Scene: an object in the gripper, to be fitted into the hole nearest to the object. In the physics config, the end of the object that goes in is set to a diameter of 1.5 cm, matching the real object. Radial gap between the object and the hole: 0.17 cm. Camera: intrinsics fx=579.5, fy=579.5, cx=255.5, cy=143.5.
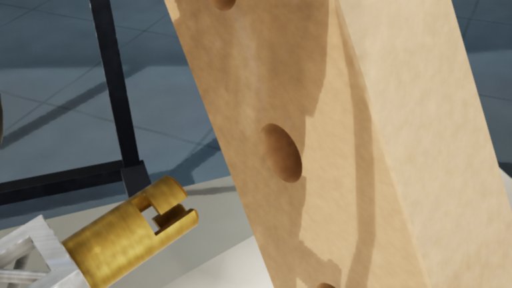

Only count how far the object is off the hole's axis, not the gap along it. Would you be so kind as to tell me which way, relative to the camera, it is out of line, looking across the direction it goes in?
Toward the camera
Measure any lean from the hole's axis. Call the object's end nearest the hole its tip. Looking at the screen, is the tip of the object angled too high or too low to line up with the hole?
Too high
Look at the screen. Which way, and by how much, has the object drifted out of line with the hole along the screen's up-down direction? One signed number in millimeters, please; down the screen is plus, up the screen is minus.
-1.2 mm
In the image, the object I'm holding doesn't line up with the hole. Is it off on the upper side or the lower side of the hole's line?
upper
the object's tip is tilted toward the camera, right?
yes
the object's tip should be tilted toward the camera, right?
no
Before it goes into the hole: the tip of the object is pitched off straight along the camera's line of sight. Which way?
Toward the lens
